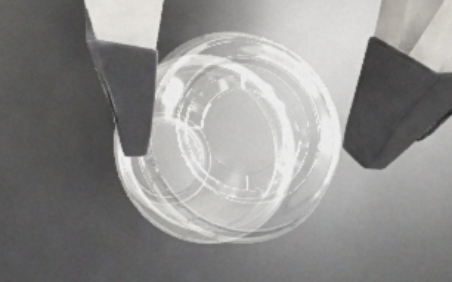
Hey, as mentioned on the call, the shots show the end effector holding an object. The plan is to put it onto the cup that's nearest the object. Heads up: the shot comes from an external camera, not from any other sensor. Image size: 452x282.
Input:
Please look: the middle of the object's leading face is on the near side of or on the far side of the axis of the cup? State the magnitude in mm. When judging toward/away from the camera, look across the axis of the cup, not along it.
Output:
Far side, 6 mm
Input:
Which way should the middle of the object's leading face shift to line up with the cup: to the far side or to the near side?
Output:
Near side
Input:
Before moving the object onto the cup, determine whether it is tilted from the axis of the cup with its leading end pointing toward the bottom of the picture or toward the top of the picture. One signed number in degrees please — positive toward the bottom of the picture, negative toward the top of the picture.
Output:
2
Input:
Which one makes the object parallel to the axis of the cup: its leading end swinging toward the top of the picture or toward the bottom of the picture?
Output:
Up
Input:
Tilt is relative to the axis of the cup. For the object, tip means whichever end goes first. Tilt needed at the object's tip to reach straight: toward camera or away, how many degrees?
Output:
Toward, 3°
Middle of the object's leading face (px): (237, 134)
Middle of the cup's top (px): (208, 145)
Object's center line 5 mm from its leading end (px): (244, 130)
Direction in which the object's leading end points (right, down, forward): [-0.13, 0.22, 0.97]
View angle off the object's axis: 21 degrees
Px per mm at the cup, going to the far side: 4.1
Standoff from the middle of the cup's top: 4 mm
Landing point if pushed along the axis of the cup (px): (230, 136)
